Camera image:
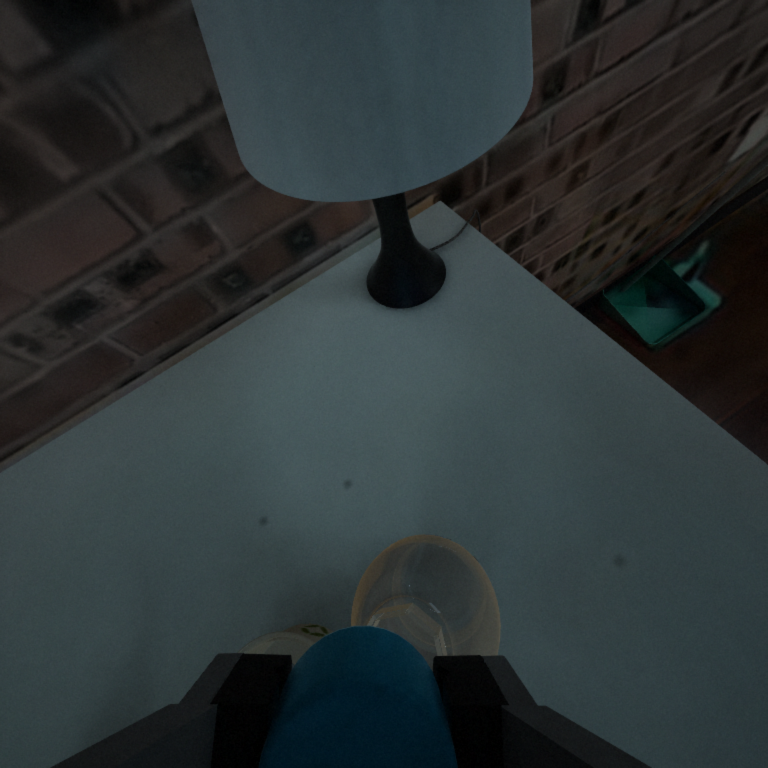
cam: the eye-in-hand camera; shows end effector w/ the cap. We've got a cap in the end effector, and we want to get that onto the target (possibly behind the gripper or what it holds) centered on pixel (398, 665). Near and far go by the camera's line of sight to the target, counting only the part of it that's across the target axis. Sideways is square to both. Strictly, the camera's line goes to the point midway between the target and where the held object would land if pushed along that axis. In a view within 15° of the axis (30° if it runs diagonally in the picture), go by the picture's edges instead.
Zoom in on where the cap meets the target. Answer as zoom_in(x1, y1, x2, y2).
zoom_in(240, 528, 480, 768)
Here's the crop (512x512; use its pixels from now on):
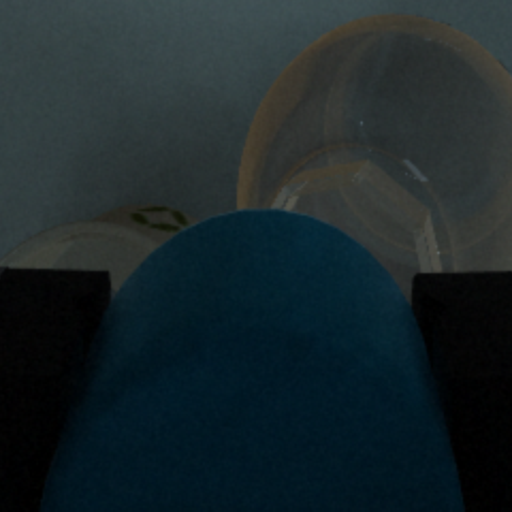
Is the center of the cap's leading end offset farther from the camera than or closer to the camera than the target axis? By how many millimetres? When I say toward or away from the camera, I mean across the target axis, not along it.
farther, 1.8 mm
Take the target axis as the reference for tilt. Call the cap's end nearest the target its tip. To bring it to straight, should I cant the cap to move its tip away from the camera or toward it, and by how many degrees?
Tip away from the camera, 7.8°
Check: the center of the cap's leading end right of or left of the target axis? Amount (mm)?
left, 2.3 mm
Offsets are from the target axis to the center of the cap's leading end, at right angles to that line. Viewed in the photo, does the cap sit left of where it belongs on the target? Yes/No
Yes
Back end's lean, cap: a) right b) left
a
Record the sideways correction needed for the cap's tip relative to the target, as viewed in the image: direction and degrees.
Right, 21.7°
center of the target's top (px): (337, 293)
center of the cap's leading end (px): (258, 385)
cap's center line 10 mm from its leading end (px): (254, 494)
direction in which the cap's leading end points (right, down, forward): [-0.04, 0.12, 0.99]
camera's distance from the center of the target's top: 11.5 cm
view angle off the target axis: 17.3°
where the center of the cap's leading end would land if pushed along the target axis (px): (314, 293)
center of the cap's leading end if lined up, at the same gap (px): (289, 386)
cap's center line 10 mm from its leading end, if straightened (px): (224, 440)
